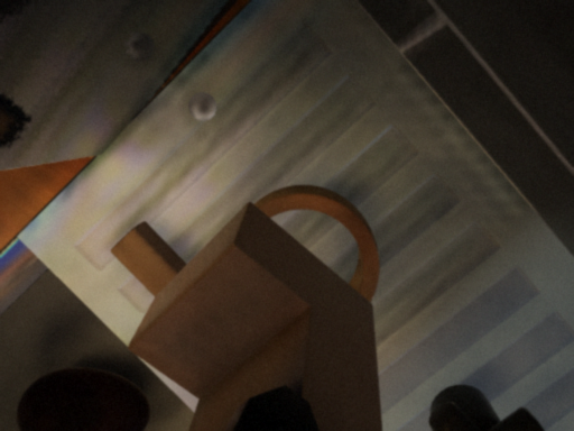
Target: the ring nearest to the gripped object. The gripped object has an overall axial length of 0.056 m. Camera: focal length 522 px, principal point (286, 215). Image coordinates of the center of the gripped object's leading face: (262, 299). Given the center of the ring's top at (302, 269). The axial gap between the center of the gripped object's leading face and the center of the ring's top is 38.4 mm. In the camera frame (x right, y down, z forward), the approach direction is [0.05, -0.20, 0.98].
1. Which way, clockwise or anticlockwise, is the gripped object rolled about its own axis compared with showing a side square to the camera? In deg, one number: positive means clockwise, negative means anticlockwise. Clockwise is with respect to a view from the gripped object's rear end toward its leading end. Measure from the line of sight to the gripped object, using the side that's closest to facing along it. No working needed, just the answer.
30
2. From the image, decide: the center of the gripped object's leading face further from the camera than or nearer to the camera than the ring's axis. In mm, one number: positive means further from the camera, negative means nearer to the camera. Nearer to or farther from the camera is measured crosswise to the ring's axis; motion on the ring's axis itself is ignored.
-5
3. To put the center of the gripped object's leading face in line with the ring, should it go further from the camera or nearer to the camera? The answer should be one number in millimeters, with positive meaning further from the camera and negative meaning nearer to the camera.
5
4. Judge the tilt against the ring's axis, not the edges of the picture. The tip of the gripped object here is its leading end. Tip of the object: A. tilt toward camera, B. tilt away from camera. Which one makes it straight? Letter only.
B
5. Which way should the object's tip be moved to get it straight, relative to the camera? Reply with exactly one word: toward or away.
away
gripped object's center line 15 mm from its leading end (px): (248, 355)
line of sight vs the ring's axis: 18 deg
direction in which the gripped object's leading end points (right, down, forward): [0.10, -0.45, 0.89]
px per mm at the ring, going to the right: 3.9
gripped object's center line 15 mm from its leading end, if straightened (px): (252, 334)
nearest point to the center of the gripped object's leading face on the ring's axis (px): (297, 331)
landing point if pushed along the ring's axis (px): (276, 245)
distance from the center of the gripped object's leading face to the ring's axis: 9 mm
